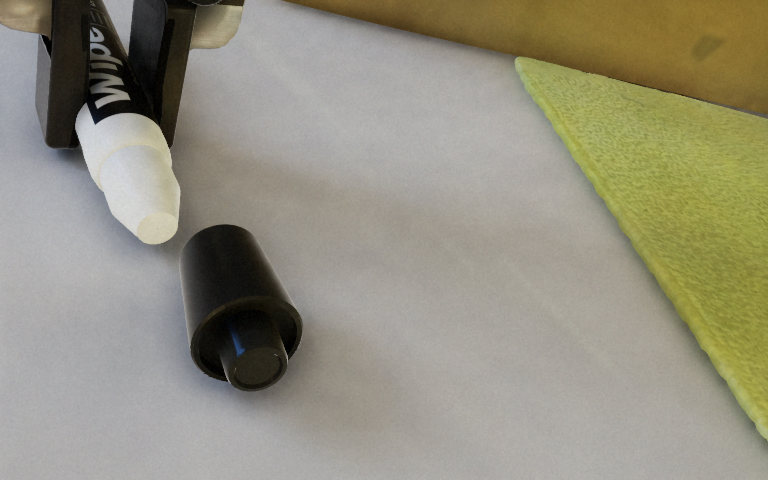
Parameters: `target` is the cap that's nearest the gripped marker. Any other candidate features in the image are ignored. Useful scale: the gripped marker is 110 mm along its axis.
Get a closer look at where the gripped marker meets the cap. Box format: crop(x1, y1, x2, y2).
crop(20, 90, 380, 450)
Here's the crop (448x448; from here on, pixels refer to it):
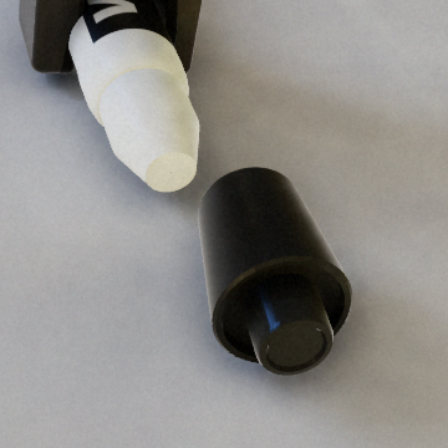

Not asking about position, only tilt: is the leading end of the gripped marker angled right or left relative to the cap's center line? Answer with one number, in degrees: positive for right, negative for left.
5

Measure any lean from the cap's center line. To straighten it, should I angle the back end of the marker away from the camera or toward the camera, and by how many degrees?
Away from the camera, 6 degrees

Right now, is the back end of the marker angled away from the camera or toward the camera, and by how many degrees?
Toward the camera, 6 degrees

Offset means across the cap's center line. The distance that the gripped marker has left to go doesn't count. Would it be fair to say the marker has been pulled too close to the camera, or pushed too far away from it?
pulled

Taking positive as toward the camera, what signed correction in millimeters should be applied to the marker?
-0.8 mm
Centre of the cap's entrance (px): (249, 208)
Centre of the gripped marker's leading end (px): (171, 172)
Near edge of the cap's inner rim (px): (239, 170)
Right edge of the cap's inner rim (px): (296, 195)
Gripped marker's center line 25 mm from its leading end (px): (135, 82)
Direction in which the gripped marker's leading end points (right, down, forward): [0.43, 0.63, -0.65]
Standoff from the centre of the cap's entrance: 13.2 mm
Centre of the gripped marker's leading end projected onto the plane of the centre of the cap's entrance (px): (183, 223)
